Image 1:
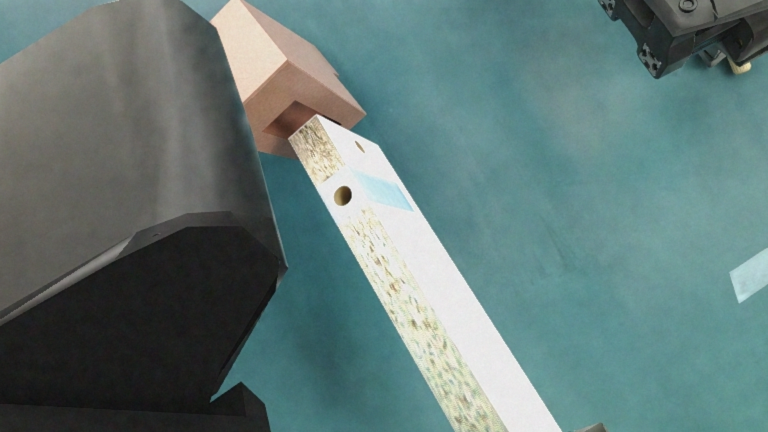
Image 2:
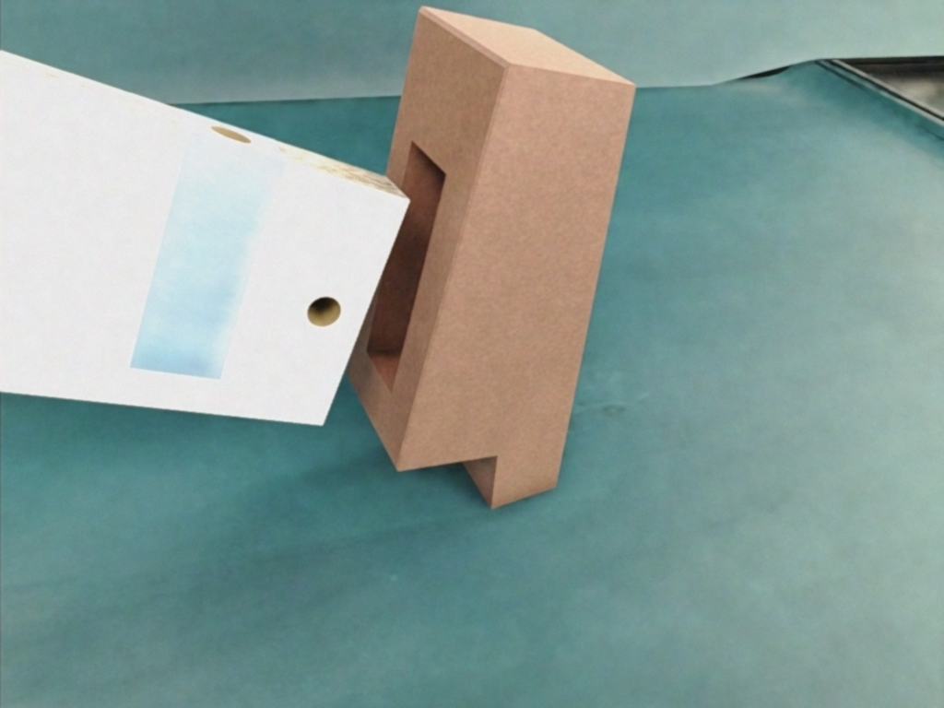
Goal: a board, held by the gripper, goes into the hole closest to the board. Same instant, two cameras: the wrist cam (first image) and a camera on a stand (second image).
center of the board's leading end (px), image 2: [353, 303]
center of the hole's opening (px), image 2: [401, 274]
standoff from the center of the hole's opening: 12.8 mm
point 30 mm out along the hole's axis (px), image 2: [269, 274]
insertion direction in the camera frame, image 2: [0.86, -0.06, 0.51]
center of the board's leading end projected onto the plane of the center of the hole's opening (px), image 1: [319, 120]
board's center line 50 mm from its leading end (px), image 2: [99, 249]

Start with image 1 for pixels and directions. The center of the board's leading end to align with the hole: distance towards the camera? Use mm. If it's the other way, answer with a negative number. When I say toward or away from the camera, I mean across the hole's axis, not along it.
2.8

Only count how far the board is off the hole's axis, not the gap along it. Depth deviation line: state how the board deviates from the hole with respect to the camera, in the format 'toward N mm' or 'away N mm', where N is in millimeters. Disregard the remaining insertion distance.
away 2.8 mm

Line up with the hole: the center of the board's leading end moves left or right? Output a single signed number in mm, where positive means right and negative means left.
-6.5

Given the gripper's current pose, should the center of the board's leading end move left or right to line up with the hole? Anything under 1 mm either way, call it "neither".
left
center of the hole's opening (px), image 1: [306, 127]

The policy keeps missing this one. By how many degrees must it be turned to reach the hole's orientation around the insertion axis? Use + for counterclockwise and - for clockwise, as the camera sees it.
-6°

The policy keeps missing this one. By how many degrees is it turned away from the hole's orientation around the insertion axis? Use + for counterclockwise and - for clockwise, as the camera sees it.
6°

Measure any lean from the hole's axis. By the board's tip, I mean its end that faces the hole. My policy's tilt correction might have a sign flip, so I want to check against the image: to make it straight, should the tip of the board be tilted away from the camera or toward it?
The tip should be tilted toward the camera.

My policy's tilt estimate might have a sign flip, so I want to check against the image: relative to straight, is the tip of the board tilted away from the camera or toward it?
The tip is tilted away from the camera.
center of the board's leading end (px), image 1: [337, 142]
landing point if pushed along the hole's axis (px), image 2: [407, 302]

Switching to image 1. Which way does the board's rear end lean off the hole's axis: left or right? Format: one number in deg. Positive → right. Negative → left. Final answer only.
-7

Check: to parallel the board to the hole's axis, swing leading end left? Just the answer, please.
yes
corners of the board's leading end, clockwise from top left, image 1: [288, 138], [316, 113], [377, 144], [353, 164]
